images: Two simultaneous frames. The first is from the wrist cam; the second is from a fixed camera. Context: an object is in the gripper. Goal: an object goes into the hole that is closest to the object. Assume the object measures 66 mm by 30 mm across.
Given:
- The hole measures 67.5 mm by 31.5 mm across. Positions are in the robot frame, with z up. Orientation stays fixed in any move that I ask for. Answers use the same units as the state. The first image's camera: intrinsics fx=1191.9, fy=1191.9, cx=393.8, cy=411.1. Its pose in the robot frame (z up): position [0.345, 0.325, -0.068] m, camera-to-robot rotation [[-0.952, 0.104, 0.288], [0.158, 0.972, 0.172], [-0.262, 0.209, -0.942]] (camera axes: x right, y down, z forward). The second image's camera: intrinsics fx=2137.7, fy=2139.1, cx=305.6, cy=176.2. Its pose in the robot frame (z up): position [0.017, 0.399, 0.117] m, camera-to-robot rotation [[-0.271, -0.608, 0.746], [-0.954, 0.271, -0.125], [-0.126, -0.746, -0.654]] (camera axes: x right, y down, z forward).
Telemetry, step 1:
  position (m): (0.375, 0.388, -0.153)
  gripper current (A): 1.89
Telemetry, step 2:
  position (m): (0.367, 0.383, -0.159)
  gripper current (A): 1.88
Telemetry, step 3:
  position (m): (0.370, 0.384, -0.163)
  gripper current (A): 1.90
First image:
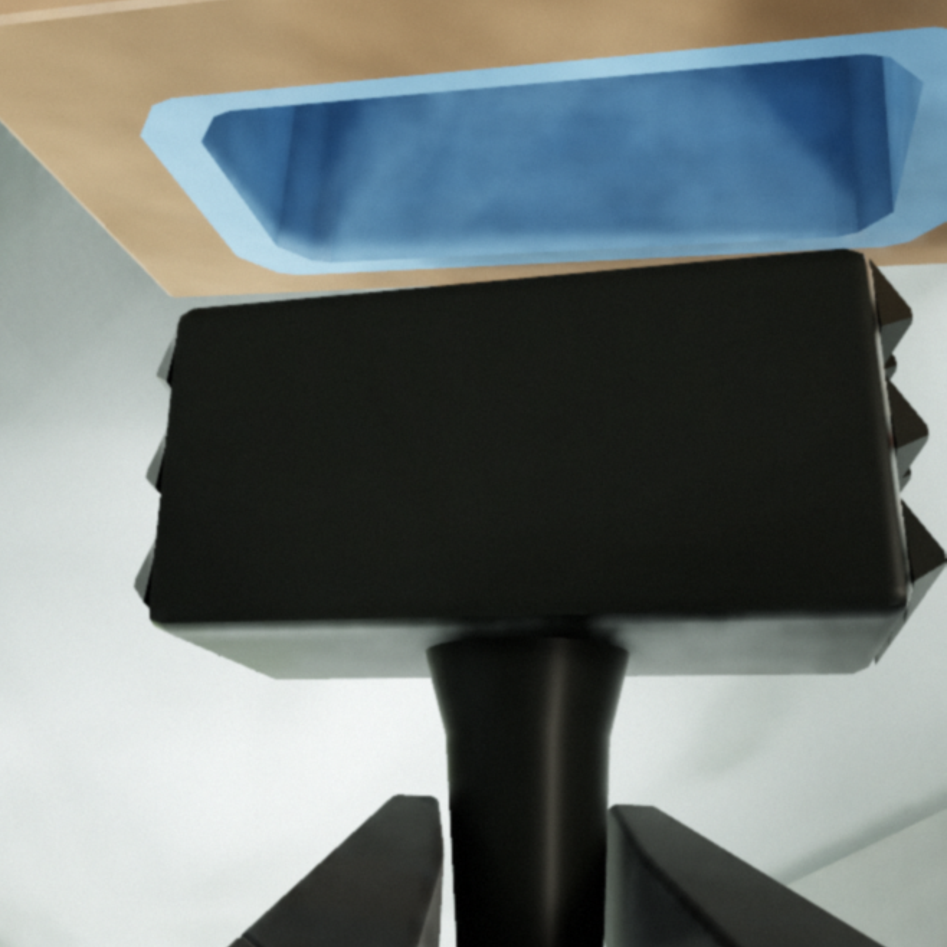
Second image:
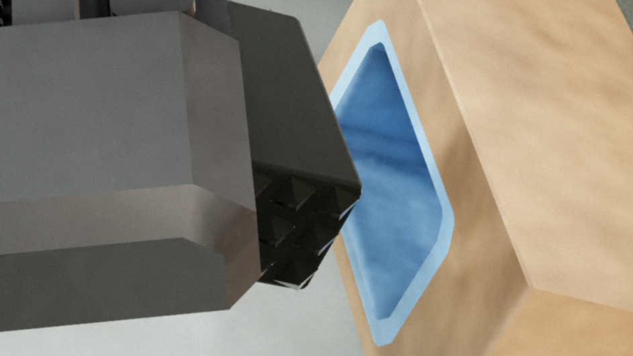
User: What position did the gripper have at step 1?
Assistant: (0.375, 0.388, -0.153)
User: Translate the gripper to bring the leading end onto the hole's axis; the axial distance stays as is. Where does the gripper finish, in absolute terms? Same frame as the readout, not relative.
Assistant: (0.368, 0.384, -0.163)
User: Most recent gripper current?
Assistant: 1.90 A
